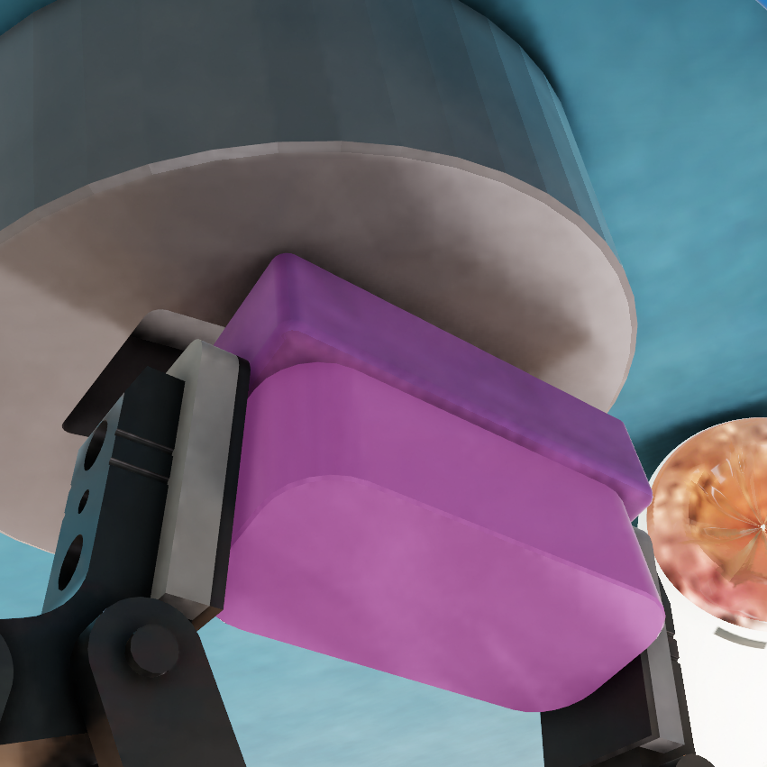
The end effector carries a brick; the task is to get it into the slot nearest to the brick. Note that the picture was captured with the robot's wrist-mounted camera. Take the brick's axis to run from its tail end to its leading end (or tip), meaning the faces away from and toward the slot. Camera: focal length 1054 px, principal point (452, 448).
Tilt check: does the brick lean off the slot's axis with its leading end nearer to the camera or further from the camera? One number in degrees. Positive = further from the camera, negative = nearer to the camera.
+16
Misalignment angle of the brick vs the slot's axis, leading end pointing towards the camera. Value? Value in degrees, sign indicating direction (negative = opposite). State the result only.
-16
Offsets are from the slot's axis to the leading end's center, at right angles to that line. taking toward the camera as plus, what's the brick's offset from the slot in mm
+9.4 mm
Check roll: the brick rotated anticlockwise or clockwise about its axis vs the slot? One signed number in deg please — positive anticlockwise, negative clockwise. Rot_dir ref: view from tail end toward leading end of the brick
0
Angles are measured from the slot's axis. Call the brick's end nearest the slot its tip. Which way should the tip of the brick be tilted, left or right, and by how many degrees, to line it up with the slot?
Left, 2 degrees
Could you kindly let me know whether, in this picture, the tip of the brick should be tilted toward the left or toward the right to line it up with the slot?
The tip should be tilted toward the left.
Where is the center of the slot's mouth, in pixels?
(293, 419)
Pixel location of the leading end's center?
(411, 417)
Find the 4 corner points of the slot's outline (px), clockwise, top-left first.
(152, 305), (502, 409), (392, 499), (57, 430)
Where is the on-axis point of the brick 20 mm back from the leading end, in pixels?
(429, 509)
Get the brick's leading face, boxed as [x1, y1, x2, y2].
[167, 246, 630, 544]
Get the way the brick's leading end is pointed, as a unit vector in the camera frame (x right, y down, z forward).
[-0.16, -0.68, 0.72]
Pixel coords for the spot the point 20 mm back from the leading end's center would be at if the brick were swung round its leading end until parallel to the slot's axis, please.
(436, 530)
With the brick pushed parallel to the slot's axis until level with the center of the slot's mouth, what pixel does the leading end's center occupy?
(400, 366)
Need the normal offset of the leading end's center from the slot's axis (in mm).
20.8
